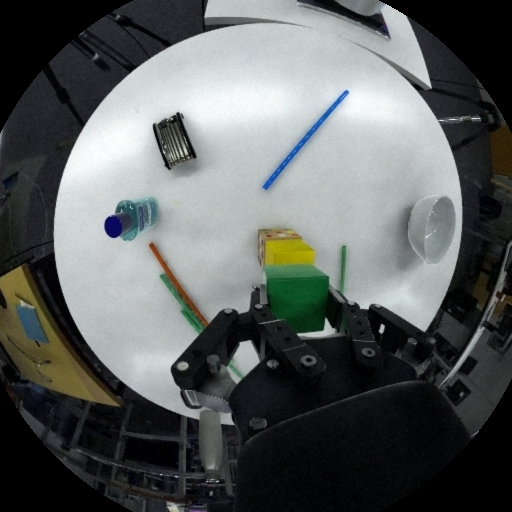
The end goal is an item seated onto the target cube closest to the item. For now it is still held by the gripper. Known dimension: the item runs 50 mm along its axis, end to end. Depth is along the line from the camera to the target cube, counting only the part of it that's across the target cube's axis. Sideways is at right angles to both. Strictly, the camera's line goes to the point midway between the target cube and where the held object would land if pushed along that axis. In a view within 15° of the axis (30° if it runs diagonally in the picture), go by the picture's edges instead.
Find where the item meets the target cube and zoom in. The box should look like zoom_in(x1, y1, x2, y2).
zoom_in(230, 190, 370, 330)
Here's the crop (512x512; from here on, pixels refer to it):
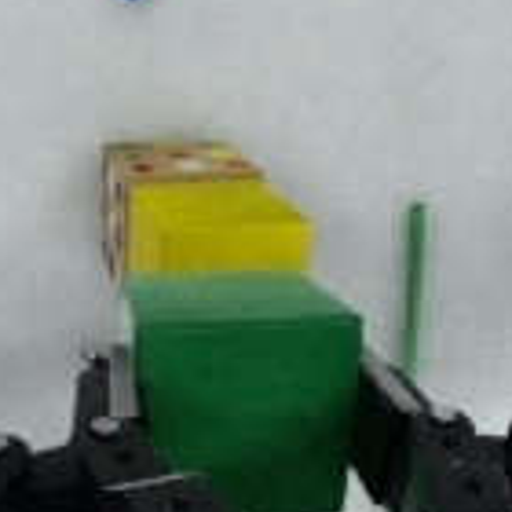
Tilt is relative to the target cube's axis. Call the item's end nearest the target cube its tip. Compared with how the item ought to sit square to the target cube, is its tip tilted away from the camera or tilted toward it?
Away from the camera
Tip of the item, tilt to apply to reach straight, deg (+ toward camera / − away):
13°
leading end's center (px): (209, 356)
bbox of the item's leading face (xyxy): [121, 268, 297, 439]
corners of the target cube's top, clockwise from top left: (160, 230), (313, 221), (297, 359), (156, 375)
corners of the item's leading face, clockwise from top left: (121, 272), (297, 268), (288, 430), (122, 439)
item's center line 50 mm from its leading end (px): (250, 430)
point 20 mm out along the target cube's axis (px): (256, 328)
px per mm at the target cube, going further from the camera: 2.7
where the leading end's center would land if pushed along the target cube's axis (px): (183, 311)
